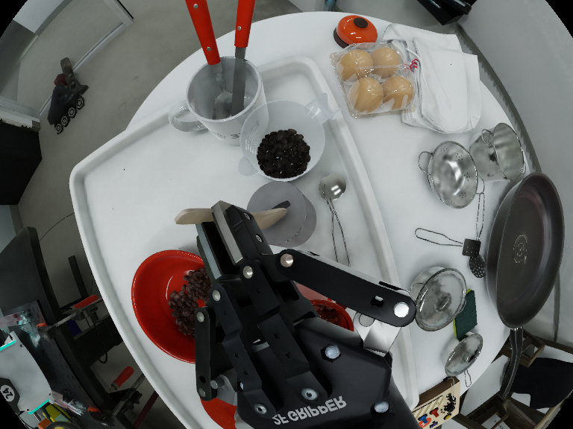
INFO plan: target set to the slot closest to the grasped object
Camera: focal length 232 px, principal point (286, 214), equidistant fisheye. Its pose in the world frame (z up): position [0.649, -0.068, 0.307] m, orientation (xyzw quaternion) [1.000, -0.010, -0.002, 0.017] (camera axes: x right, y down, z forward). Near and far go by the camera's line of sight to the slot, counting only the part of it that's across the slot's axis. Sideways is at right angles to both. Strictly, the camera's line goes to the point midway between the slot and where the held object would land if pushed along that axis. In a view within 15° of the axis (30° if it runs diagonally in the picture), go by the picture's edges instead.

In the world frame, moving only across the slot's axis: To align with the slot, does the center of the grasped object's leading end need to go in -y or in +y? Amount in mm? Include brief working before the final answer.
Move down in the image ≈ -3.9 mm, along [-0.48, -0.88, 0.05]
Move away from the camera ≈ 7.7 mm, along [-0.81, 0.42, -0.40]
y: -3.9 × -0.88 + 7.7 × 0.42 = 6.7 mm
Final answer: 6.7 mm +y
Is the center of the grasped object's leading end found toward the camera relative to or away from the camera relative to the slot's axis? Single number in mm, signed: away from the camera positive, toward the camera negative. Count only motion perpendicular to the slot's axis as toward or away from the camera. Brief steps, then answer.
Leading end at (278, 218), slot at (274, 211)
Gap along the axis ≈ 0.8 mm
Pushed straight in, it lands at (278, 218)
Its miss has a component of 7.2 px toward the camera
Scale that way ≈ 0.94 px/mm
Offset = 7.2 / 0.94 = 7.7 mm
Final answer: -7.7
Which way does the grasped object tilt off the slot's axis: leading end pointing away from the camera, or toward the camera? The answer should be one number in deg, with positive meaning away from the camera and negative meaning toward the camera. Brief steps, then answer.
Leading end at (278, 218)
50 mm back along its center line: (254, 218)
If it were straight, that would be at (254, 206)
The difference has a component of 4.3 px toward the camera
At about 1.13 px/mm, that's 4.3 / 1.13 = 3.8 mm
Its back end leans asin(3.8 / 50) = 4° that way, so its leading end points away from the camera
Final answer: 4
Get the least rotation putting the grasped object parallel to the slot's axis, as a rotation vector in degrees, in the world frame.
[-9, 0, -3]
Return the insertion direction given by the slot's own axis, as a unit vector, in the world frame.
[0.32, -0.23, -0.92]
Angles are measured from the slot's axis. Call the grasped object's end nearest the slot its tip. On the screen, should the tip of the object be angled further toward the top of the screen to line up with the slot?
No
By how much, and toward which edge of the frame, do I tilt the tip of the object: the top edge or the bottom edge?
9° toward the bottom edge
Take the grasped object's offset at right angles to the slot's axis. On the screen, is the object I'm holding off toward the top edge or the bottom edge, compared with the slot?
bottom
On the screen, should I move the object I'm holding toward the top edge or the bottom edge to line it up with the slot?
top
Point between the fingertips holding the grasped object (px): (218, 216)
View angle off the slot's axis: 26°
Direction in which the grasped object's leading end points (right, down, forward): [0.34, 0.03, 0.94]
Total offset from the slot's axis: 8.6 mm
